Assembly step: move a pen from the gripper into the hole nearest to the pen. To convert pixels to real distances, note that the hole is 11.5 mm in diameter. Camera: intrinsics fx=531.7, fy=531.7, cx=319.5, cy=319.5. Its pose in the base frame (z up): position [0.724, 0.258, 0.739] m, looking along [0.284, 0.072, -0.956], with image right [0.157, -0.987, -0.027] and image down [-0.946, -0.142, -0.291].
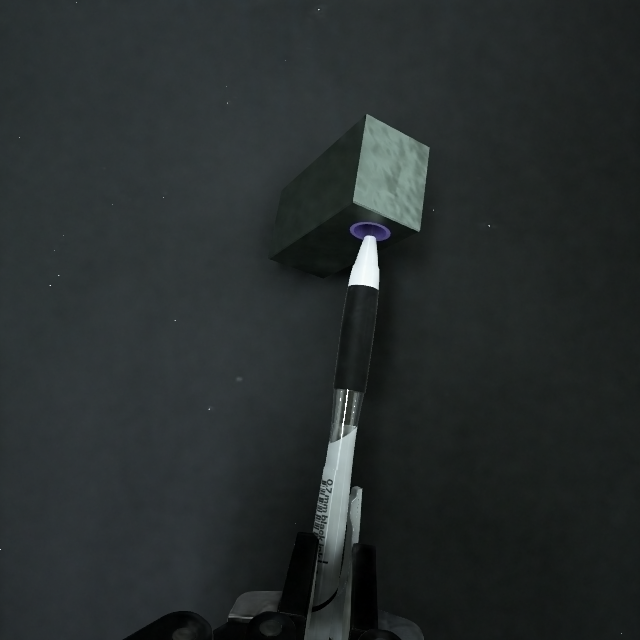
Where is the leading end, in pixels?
(370, 237)
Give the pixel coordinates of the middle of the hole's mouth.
(370, 231)
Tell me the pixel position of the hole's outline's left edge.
(353, 229)
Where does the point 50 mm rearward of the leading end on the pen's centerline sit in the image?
(350, 381)
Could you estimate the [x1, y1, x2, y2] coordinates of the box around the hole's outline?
[353, 224, 386, 239]
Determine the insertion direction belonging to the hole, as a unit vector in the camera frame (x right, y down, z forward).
[0.16, -0.95, 0.28]
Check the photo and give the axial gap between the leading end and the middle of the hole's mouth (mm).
3.2 mm
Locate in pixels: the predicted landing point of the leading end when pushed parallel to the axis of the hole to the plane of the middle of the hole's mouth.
(371, 229)
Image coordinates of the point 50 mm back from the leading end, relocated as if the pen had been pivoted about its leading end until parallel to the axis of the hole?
(349, 379)
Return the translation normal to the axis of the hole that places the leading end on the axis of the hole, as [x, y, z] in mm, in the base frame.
[0.0, 0.3, -2.2]
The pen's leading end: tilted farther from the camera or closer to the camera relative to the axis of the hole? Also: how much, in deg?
Closer, 5 degrees
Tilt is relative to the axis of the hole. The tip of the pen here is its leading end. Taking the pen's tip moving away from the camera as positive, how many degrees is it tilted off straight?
-5°
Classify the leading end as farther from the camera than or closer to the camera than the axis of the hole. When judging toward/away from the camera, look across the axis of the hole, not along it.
Closer
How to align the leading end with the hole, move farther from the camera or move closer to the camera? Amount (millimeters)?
Farther, 2.2 mm
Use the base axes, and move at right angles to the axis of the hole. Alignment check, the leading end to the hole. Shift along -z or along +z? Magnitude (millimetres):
-z, 2.2 mm
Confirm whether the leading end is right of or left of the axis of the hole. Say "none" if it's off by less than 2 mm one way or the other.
none
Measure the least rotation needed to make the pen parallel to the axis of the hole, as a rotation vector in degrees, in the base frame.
[0, 5, 0]
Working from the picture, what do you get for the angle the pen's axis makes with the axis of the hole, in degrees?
5 degrees
